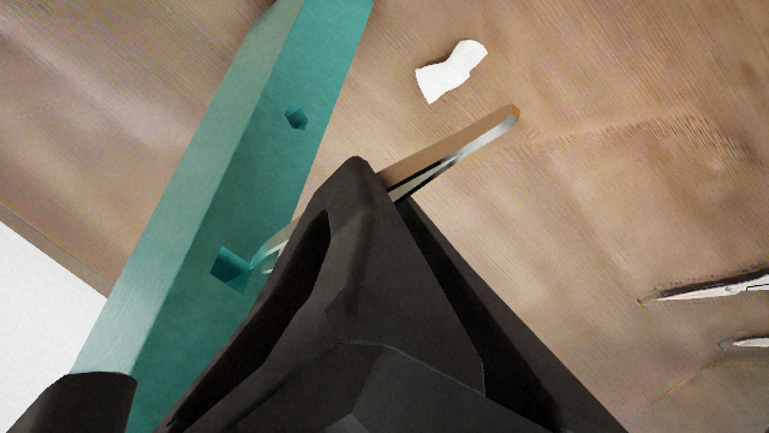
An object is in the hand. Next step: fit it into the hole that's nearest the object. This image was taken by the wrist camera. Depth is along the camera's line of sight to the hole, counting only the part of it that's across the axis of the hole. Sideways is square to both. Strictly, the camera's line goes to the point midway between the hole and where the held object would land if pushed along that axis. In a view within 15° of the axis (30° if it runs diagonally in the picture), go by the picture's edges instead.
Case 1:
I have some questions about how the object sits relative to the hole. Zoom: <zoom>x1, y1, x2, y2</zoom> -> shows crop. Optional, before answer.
<zoom>180, 210, 310, 340</zoom>
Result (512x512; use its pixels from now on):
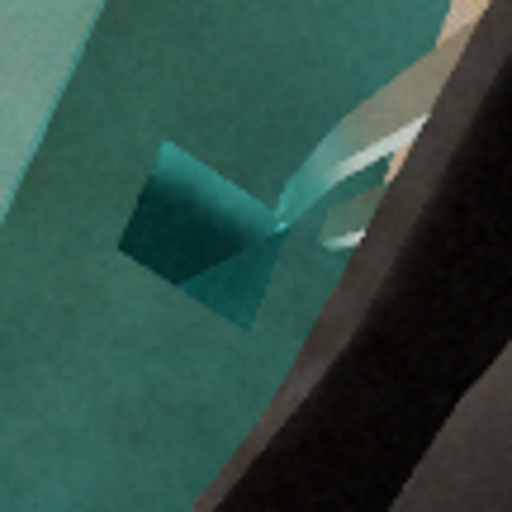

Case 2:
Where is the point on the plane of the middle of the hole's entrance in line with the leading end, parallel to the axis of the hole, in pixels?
(219, 265)

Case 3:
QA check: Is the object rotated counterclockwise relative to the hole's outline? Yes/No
Yes

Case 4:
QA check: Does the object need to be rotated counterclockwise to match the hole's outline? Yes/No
No

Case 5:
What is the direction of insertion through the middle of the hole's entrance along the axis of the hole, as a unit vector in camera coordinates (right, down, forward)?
[-0.67, 0.34, 0.66]

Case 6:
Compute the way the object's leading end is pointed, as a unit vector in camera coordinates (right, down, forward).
[-0.63, 0.35, 0.69]

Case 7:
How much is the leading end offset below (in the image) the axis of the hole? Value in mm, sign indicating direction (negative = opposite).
+2.0

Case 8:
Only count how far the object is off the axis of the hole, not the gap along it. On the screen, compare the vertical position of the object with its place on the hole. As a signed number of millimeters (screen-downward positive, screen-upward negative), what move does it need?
-2.0 mm

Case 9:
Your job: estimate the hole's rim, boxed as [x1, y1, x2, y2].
[116, 138, 292, 333]

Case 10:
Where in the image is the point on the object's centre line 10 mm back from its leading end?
(398, 163)

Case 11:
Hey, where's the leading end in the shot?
(309, 216)

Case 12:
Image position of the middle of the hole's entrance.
(206, 235)

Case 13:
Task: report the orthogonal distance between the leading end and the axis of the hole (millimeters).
2.0
